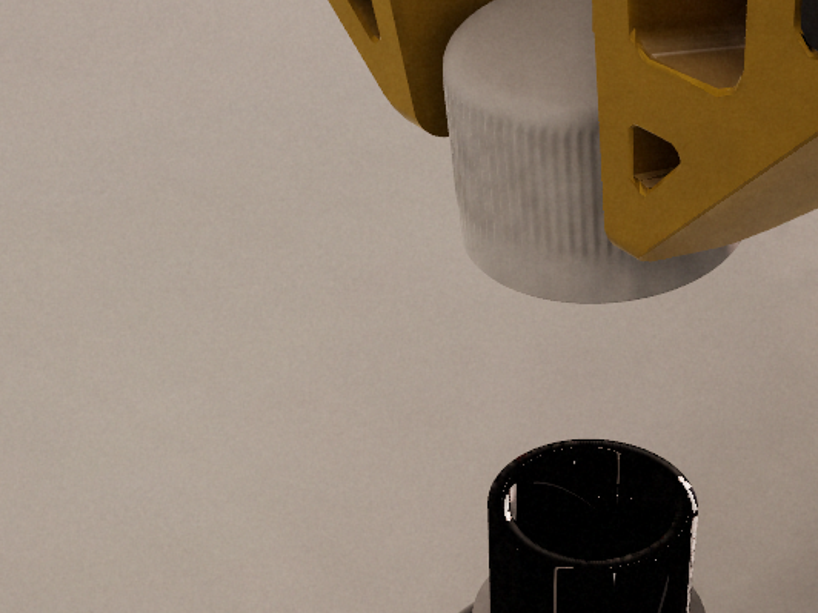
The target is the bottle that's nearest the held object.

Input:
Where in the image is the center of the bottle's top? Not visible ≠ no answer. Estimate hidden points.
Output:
[591, 502]
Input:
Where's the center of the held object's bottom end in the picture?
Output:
[602, 219]
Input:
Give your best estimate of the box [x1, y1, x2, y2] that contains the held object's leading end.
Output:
[461, 145, 748, 305]
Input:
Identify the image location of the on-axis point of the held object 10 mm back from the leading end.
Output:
[597, 128]
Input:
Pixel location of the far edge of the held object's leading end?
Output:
[603, 145]
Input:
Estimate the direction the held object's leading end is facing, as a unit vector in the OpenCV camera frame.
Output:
[0.14, 0.76, 0.64]
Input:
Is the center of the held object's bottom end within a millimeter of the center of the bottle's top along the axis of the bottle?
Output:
no
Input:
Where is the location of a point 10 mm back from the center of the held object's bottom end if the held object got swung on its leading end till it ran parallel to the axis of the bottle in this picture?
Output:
[605, 124]
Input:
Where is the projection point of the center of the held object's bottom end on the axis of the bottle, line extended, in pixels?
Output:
[600, 217]
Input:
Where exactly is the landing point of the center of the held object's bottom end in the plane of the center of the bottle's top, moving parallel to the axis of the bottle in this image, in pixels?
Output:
[593, 505]
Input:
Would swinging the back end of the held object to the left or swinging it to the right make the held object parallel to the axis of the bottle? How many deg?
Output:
right, 4 deg
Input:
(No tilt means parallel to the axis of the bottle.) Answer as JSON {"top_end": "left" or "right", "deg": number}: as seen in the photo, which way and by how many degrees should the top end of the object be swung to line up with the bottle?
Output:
{"top_end": "right", "deg": 4}
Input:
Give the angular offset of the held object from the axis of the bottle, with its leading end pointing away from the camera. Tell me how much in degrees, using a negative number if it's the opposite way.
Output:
4
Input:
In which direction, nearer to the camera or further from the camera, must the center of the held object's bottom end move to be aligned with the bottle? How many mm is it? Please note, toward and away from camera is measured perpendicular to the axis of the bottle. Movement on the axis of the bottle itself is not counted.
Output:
further, 0.4 mm
